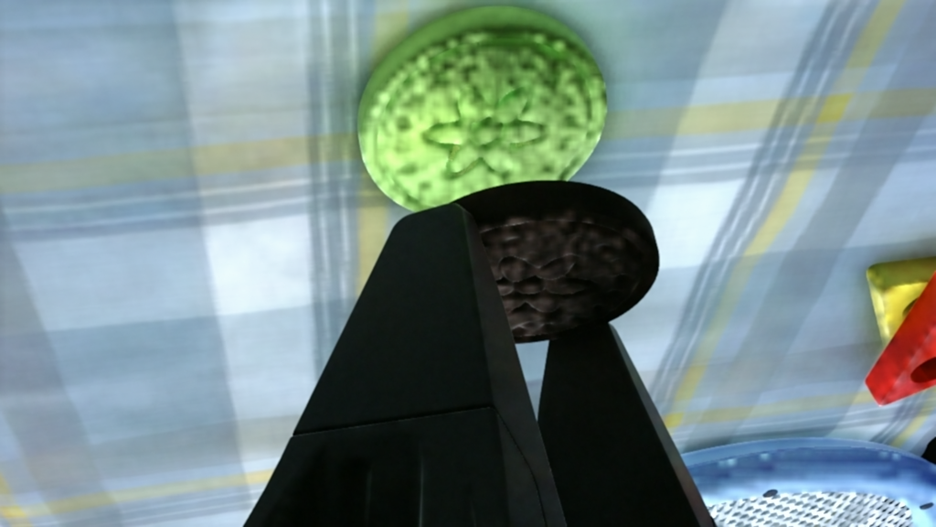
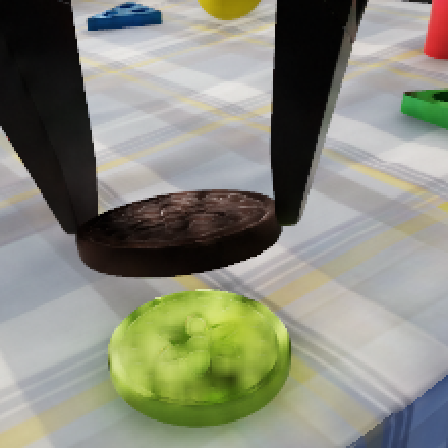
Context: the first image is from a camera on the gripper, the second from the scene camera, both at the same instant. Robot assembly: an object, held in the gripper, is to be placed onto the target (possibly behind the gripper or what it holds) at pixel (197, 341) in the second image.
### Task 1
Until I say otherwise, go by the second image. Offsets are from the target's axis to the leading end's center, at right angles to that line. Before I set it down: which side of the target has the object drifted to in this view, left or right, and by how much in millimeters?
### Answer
Left, 3.1 millimeters
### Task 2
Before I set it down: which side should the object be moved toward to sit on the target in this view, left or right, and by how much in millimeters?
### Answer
Right, 3.1 millimeters
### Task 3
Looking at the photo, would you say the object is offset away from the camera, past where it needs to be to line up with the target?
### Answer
Yes
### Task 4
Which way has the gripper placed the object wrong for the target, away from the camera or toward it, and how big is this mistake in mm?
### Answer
Away from the camera, 2.2 mm.
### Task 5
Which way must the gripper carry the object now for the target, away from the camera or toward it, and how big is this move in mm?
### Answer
Toward the camera, 2.2 mm.
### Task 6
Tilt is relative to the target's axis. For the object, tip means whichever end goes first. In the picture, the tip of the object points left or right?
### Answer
right
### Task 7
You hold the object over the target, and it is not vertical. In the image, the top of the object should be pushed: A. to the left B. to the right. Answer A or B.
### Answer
B
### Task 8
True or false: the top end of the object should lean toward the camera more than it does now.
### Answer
True
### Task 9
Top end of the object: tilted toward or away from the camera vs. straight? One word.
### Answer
away
